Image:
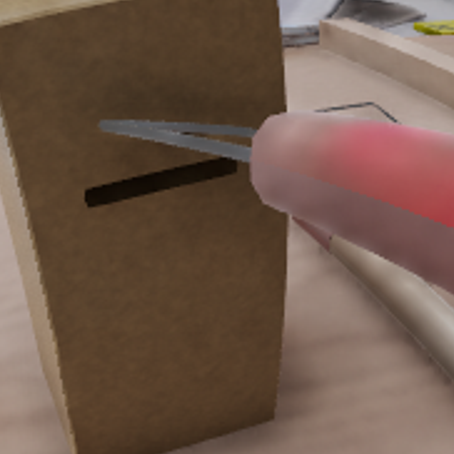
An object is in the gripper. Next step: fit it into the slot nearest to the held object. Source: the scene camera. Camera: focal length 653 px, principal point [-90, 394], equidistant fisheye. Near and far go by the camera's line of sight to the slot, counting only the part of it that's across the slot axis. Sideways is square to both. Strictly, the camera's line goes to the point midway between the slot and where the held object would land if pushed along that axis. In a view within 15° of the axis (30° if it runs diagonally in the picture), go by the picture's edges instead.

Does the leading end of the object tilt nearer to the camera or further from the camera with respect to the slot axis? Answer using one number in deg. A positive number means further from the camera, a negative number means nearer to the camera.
10
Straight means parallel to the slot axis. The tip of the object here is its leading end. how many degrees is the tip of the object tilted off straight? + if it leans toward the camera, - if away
-10°
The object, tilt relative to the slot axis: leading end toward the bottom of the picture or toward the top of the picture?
down
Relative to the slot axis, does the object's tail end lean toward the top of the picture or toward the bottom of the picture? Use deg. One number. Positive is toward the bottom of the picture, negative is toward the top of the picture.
-9
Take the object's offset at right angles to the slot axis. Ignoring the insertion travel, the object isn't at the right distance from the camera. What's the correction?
Move it farther from the camera.
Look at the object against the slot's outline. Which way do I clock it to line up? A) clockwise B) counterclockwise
B
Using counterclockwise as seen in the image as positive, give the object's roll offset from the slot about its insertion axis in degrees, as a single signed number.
-14
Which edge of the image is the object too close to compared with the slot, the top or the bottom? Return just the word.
top
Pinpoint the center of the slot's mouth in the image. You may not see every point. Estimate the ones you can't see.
[164, 180]
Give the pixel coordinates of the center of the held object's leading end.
[172, 126]
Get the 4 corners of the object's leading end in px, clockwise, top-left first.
[97, 119], [241, 126], [241, 135], [98, 128]
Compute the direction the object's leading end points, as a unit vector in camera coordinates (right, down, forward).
[0.01, -0.45, 0.89]
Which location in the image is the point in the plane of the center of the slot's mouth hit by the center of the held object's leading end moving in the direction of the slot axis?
[164, 120]
